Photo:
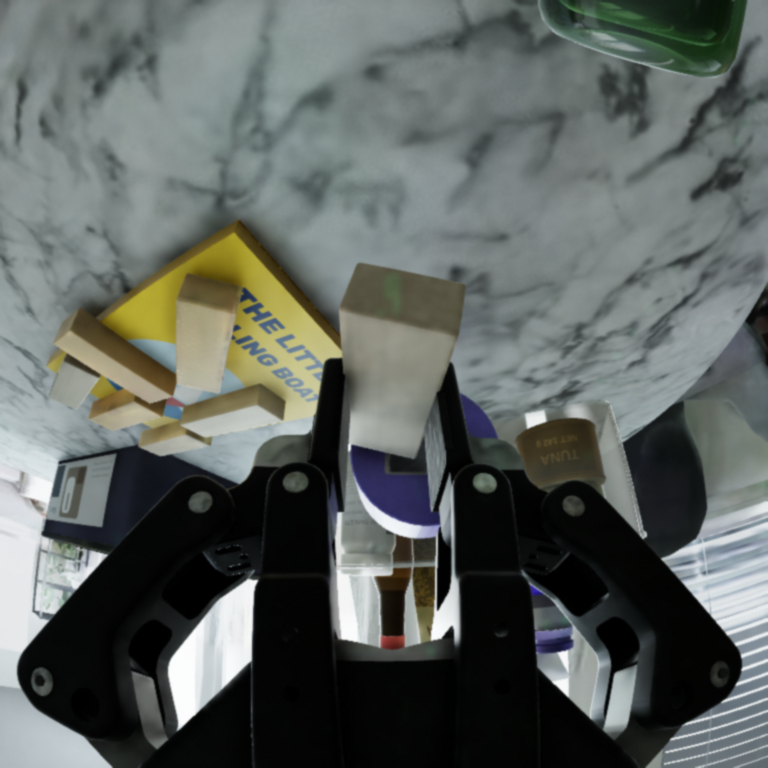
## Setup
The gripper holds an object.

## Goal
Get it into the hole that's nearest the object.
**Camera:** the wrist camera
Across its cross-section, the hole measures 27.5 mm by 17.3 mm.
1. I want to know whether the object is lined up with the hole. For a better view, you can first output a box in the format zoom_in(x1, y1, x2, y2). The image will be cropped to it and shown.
zoom_in(230, 220, 520, 510)
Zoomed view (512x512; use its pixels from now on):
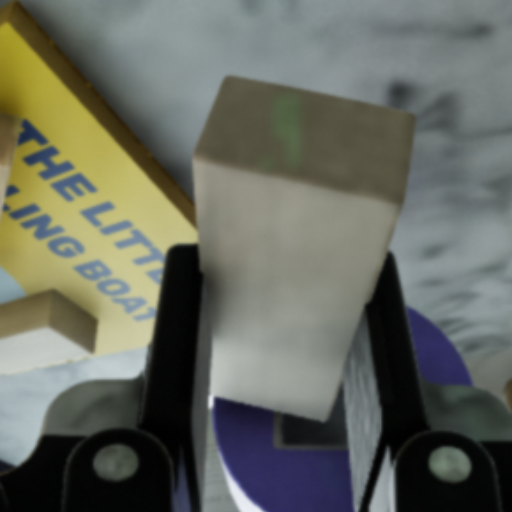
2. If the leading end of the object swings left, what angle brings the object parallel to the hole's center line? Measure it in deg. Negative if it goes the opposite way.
-3
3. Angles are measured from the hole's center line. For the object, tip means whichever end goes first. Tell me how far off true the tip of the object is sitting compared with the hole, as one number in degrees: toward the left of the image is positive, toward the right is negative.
3°
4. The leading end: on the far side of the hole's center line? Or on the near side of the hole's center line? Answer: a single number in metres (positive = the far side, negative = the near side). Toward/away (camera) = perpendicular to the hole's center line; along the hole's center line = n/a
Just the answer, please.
0.0038
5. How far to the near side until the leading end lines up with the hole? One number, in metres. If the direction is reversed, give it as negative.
0.0038
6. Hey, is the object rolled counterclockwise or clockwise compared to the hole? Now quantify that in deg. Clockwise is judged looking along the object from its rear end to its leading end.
12 degrees clockwise
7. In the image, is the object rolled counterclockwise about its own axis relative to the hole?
No
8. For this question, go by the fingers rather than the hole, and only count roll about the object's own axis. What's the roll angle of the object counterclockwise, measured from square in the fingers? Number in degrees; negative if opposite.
-13
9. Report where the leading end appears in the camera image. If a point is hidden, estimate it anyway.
(275, 377)
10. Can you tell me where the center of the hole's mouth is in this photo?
(347, 405)
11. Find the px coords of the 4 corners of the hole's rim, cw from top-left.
(282, 367), (409, 368), (414, 445), (280, 444)
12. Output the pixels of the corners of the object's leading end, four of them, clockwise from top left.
(227, 333), (340, 359), (327, 423), (208, 395)
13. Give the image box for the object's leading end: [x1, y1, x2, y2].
[208, 333, 340, 423]
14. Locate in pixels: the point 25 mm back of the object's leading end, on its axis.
(283, 323)
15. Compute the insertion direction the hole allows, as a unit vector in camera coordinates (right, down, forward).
[0.01, 0.49, 0.87]
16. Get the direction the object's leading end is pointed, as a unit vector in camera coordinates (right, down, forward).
[-0.05, 0.50, 0.87]
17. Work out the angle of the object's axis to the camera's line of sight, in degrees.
23
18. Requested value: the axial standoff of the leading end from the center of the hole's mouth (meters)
0.0016
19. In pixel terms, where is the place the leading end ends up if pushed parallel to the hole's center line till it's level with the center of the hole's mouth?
(275, 380)
